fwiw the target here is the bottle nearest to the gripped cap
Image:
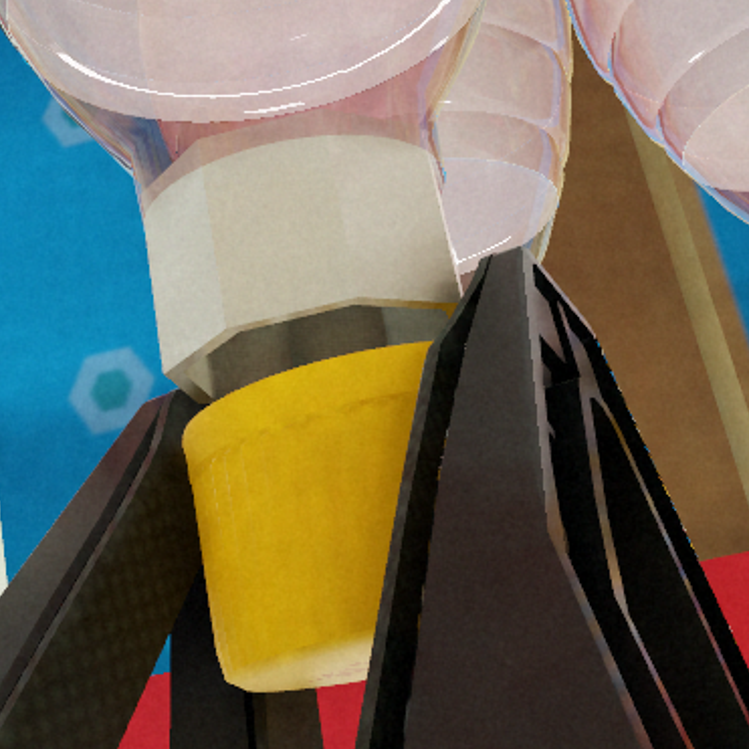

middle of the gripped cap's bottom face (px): [374, 409]
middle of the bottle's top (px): [324, 356]
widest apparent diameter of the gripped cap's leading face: 390 px
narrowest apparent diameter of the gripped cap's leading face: 105 px
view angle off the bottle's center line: 73°
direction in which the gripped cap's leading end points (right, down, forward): [-0.18, -0.88, 0.44]
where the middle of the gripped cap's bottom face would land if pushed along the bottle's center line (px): [364, 357]
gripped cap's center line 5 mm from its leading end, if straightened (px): [386, 469]

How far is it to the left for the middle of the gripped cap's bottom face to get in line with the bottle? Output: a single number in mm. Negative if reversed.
3

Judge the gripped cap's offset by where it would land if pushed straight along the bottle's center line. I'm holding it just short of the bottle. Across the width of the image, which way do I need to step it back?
To the left.

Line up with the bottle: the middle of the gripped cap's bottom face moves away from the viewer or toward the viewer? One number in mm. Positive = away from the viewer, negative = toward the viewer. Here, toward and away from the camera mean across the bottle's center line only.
-2

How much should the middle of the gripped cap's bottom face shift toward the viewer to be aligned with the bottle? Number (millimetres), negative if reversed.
2
